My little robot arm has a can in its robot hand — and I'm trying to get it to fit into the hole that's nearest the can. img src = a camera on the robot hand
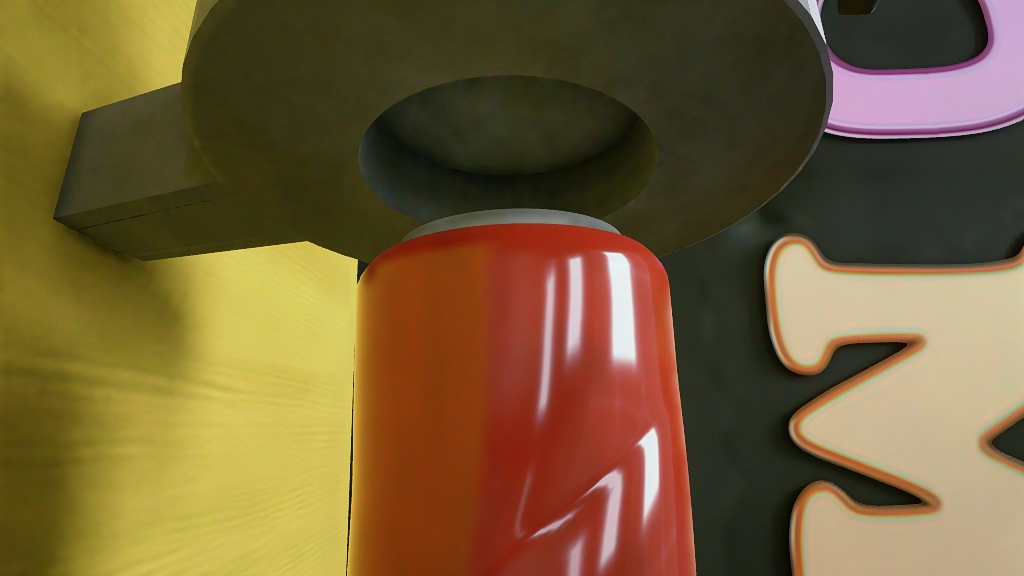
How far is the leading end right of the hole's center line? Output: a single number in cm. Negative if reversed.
0.1

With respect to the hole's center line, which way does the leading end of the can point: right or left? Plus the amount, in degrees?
0 degrees

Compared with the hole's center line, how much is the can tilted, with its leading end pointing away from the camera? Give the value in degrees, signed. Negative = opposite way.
-6

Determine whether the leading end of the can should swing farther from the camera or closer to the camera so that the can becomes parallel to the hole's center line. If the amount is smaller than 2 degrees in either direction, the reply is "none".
farther

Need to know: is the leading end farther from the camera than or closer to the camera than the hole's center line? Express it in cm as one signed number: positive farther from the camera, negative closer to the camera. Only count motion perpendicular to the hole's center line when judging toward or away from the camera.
-0.3

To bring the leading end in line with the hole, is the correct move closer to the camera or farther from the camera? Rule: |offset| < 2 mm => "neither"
farther
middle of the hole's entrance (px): (508, 173)
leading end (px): (511, 246)
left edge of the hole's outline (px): (362, 174)
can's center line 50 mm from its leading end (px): (516, 484)
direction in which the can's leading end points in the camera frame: [-0.02, -0.97, 0.25]
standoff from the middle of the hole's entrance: 2.1 cm
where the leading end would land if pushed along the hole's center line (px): (510, 165)
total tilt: 6 degrees
